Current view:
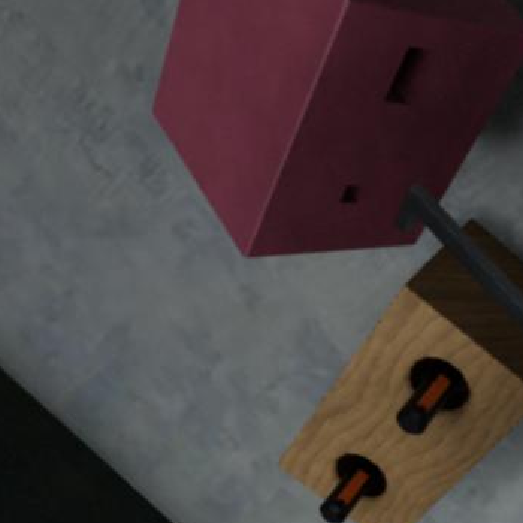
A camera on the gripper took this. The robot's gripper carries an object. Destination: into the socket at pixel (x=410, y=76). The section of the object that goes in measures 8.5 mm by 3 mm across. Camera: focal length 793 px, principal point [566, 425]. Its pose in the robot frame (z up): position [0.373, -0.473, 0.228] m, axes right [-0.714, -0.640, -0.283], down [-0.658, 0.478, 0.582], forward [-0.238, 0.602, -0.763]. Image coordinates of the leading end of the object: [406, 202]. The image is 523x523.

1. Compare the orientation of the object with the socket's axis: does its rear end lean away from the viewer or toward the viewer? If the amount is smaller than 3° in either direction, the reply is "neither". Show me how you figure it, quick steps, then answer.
If it were straight, the object would be seen about 57° from end-on
It's seen about 63° from end-on
Its rear end leans 63 - 57 = 6° away from the viewer, so its leading end points toward the viewer
Final answer: Away

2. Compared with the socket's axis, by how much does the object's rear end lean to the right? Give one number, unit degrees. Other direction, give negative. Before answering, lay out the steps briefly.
Leading end at [406, 202]
30 mm back along its center line: [518, 325]
If it were straight, that would be at [499, 333]
The difference has a component of 19.7 px to the right
At about 5.92 px/mm, that's 19.7 / 5.92 = 3.3 mm
Its rear end leans asin(3.3 / 30) = 6° that way, so its leading end points to the left
Final answer: 6

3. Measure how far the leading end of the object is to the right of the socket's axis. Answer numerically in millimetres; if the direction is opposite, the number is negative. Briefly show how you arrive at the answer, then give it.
Leading end at [406, 202], socket at [410, 76]
Gap along the axis ≈ 25.8 mm
Pushed straight in, it lands at [333, 100]
Its miss has a component of 75.3 px to the left
Scale that way ≈ 5.35 px/mm
Offset = 75.3 / 5.35 = 14.1 mm
Final answer: -14.1

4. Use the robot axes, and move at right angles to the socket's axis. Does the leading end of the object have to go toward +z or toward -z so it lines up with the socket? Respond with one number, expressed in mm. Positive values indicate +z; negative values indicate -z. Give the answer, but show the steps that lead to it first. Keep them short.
Move to the right ≈ 14.1 mm, along [-0.18, -0.83, -0.53]
Move away from the viewer ≈ 7.4 mm, along [-0.46, 0.54, -0.70]
z: 14.1 × -0.53 + 7.4 × -0.7 = -12.7 mm
Final answer: -12.7

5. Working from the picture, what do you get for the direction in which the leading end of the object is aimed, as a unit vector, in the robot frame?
[0.93, 0.15, -0.34]

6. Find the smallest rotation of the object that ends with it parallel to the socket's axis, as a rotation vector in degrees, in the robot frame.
[-2, 9, -1]

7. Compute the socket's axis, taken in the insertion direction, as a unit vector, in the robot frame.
[0.87, 0.12, -0.48]

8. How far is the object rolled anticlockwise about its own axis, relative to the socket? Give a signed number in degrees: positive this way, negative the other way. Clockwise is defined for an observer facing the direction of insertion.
5

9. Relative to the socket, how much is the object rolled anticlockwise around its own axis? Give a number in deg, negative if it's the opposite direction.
5

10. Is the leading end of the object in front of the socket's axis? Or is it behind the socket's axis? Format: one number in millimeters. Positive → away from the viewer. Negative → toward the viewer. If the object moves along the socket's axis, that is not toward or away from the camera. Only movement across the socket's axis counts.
-7.4

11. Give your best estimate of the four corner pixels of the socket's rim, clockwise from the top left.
[409, 46], [437, 51], [410, 104], [383, 102]

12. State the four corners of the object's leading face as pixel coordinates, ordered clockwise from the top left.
[408, 185], [421, 182], [404, 218], [392, 222]

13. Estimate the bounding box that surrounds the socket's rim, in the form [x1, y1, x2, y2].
[383, 46, 437, 104]

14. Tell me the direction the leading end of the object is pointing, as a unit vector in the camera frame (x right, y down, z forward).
[-0.67, -0.73, 0.13]

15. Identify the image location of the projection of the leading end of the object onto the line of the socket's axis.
[482, 173]
